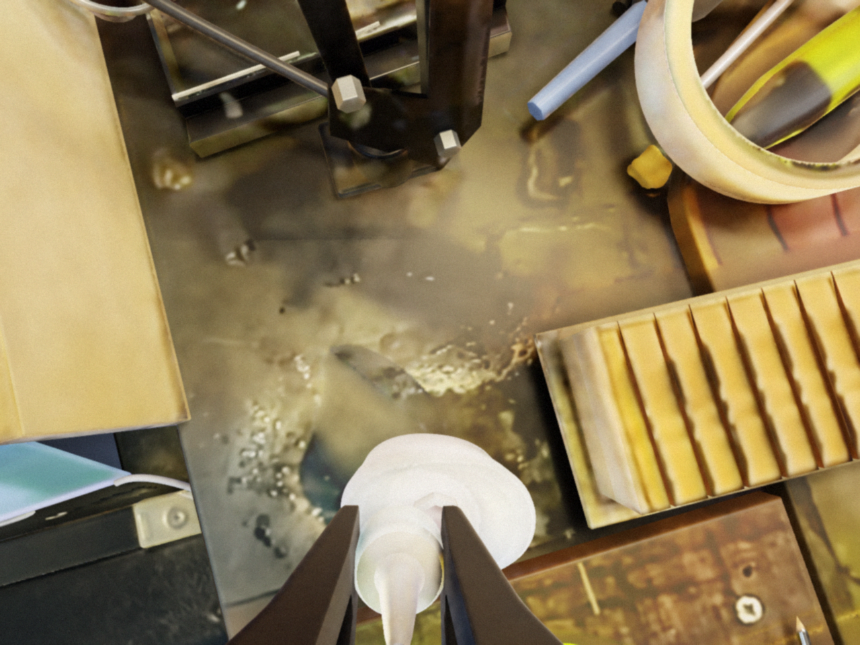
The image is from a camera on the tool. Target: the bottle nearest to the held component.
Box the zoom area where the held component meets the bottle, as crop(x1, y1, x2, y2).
crop(320, 445, 520, 645)
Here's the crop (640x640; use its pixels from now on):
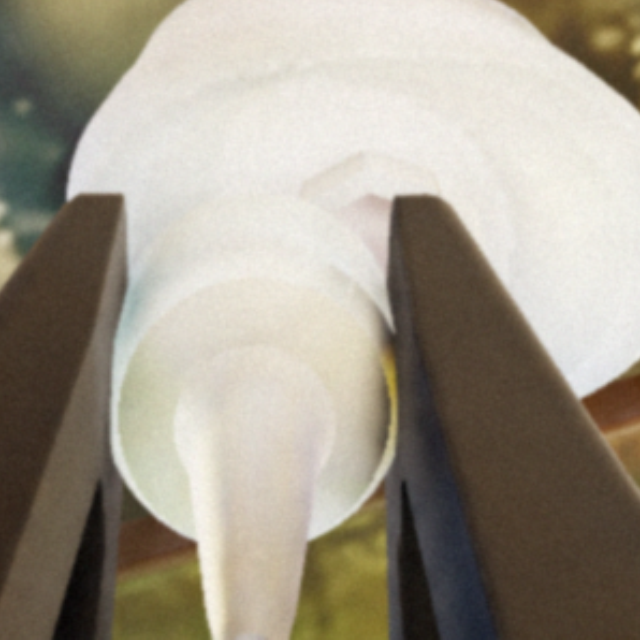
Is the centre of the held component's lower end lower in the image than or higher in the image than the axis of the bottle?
Lower
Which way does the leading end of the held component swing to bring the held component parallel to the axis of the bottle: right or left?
Right
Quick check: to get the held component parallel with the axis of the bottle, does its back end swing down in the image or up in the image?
Up
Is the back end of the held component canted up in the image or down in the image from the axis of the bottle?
Down
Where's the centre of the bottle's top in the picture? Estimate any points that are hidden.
[376, 271]
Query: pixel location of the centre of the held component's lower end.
[256, 332]
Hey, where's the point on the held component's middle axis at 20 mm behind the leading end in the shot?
[253, 487]
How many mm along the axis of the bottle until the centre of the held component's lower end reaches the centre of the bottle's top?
Hard to tell from nearly end-on: roughly 0 to 13 mm. A look from the side would settle it.
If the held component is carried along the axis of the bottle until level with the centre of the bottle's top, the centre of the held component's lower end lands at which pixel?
[259, 308]
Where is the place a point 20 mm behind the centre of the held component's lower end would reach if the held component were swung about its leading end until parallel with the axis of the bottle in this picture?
[240, 440]
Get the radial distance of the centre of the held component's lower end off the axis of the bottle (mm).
7.6
